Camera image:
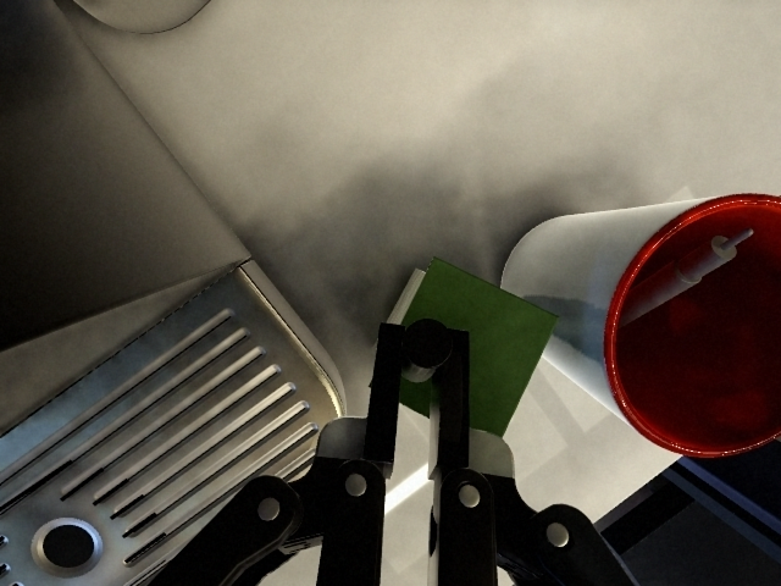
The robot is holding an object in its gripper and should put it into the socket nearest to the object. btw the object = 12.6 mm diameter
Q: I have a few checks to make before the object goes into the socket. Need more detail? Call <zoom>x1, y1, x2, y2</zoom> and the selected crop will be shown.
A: <zoom>340, 290, 470, 420</zoom>
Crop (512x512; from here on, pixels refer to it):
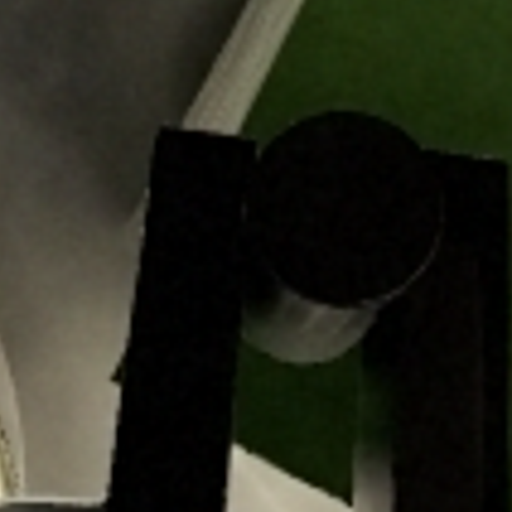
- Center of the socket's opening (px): [301, 284]
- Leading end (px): [302, 288]
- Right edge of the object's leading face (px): [376, 289]
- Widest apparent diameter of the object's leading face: 149 px
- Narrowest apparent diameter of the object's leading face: 146 px
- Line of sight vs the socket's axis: 2 degrees
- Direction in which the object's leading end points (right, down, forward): [-0.01, 0.27, 0.96]
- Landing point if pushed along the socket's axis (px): [302, 288]
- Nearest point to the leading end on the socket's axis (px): [301, 285]
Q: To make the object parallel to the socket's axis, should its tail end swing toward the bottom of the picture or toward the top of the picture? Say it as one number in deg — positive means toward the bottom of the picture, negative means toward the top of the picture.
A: 9
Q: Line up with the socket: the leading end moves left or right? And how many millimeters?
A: 0 mm
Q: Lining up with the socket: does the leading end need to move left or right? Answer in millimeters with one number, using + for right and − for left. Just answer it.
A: 0
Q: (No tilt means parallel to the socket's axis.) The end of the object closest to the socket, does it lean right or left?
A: It leans left.
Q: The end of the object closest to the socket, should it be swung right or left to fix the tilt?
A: It should be swung right.
